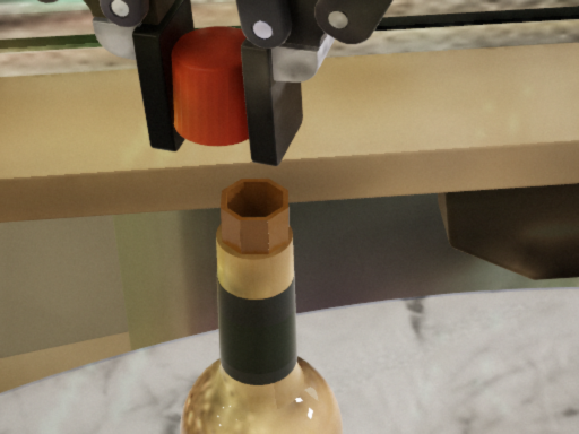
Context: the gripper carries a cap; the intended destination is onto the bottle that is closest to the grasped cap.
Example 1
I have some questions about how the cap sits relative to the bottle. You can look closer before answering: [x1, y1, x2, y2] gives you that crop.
[30, 0, 330, 300]
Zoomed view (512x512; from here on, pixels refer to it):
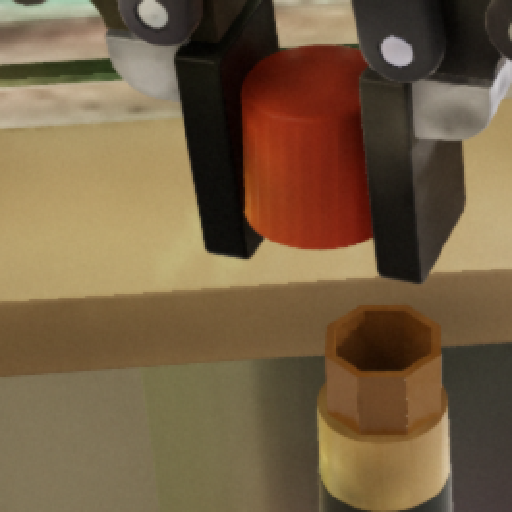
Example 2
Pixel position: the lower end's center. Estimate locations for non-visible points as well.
(320, 208)
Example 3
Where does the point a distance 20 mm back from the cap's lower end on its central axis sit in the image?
(314, 91)
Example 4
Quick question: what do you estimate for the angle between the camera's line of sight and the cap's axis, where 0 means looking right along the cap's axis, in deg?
57 degrees
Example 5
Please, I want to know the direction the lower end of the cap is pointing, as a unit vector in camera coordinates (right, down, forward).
[0.02, 0.80, 0.60]
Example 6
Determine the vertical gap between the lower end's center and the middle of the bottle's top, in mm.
20 mm
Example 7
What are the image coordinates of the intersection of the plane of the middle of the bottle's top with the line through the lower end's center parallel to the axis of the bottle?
(326, 313)
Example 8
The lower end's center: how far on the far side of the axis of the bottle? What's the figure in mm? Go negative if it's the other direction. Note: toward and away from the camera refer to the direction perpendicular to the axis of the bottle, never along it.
+7
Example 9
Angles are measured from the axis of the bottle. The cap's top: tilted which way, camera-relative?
Away from the camera.
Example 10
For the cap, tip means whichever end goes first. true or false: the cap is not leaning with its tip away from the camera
true
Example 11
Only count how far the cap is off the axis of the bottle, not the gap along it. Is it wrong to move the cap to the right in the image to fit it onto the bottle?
No
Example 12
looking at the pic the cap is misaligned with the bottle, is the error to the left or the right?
to the left
